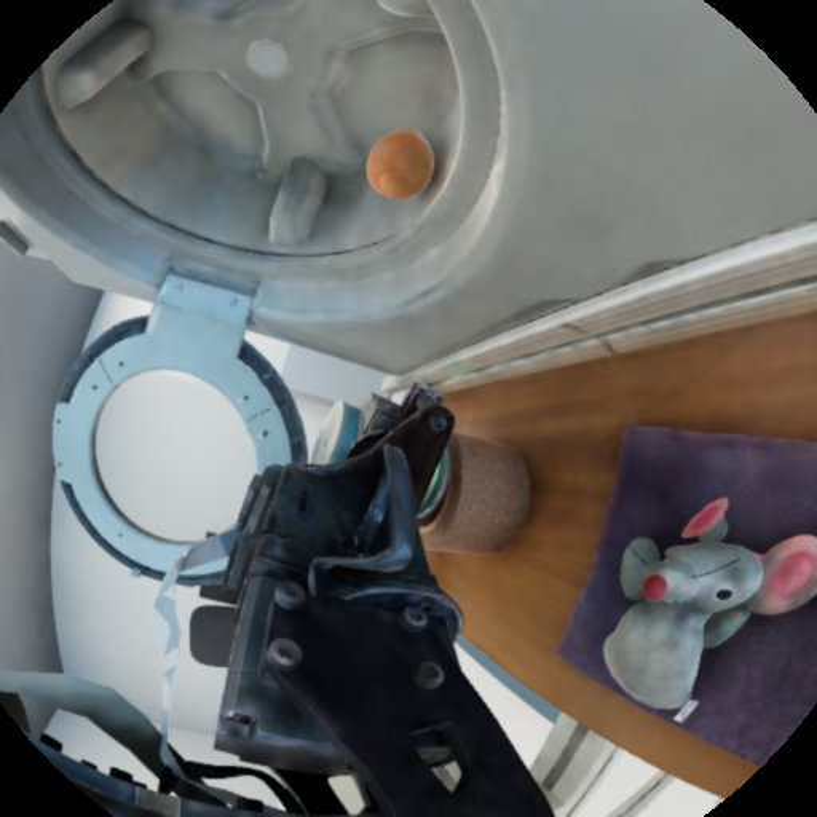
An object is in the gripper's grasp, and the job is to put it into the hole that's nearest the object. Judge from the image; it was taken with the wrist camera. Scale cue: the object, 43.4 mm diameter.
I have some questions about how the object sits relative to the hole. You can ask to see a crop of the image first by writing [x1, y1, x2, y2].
[290, 320, 570, 600]
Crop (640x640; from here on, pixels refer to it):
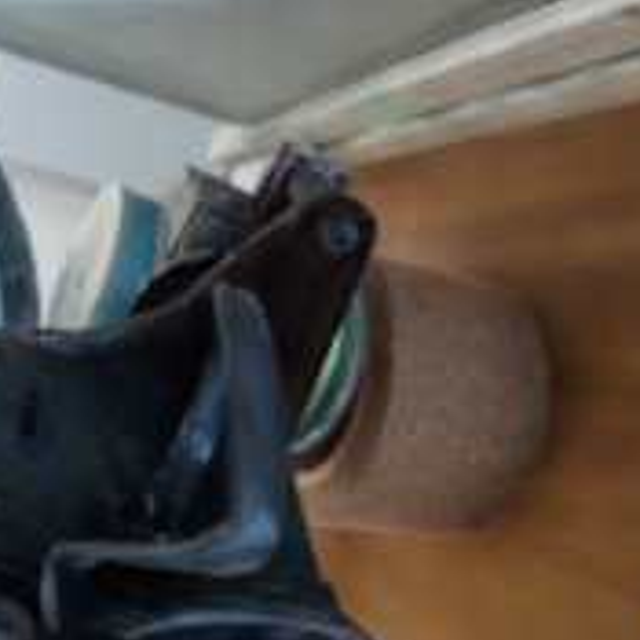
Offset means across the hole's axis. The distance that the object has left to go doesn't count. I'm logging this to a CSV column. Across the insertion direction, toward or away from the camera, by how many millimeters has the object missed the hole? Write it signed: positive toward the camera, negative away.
8.4
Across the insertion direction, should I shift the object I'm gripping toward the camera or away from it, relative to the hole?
I should shift it away from the camera.
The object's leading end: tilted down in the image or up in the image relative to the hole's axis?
down
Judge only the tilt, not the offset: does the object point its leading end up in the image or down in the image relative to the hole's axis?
down
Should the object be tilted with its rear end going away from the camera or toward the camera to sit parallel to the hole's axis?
away
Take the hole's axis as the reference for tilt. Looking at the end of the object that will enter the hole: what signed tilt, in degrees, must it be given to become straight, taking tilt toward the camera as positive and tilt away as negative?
3°
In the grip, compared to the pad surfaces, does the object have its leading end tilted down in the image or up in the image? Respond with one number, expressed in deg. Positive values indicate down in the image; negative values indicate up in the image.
0
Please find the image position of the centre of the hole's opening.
(313, 382)
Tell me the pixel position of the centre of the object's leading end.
(311, 361)
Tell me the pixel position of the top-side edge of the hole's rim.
(331, 292)
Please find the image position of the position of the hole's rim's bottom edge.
(294, 471)
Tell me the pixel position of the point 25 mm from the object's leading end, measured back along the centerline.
(216, 329)
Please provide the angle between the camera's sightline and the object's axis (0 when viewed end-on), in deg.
60°
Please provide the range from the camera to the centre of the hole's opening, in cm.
19.5 cm
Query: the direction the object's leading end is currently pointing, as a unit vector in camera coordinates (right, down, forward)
[0.85, 0.36, 0.39]
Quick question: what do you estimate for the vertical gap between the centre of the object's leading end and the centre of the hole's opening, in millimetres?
6.0 mm
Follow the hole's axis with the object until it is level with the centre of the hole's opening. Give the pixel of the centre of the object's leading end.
(333, 365)
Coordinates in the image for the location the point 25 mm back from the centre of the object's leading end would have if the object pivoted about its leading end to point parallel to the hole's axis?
(211, 339)
